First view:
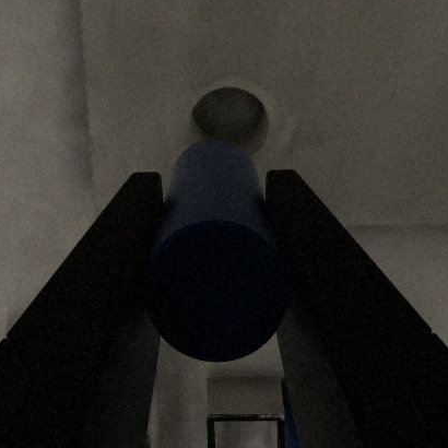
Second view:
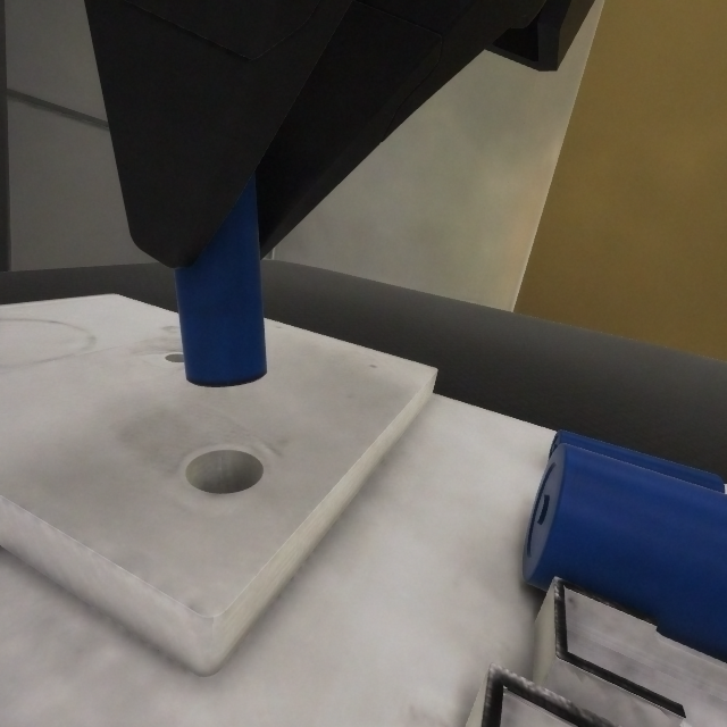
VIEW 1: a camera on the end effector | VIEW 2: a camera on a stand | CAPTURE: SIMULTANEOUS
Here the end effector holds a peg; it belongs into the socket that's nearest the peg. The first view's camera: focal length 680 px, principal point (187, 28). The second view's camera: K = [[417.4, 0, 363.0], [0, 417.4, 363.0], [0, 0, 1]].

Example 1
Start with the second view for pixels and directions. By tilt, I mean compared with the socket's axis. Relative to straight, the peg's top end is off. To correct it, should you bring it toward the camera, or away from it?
toward

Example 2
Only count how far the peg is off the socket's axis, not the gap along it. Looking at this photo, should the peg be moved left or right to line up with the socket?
It should be moved right.

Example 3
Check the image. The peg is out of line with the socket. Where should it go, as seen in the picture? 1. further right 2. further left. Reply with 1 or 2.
1

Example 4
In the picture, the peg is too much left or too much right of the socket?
Too much left

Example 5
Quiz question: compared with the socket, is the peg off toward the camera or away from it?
Toward it

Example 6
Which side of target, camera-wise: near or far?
Near.

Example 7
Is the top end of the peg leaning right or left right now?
Left

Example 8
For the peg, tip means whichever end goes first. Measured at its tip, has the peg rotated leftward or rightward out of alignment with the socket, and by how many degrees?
Rightward, 8°

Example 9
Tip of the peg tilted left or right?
Right
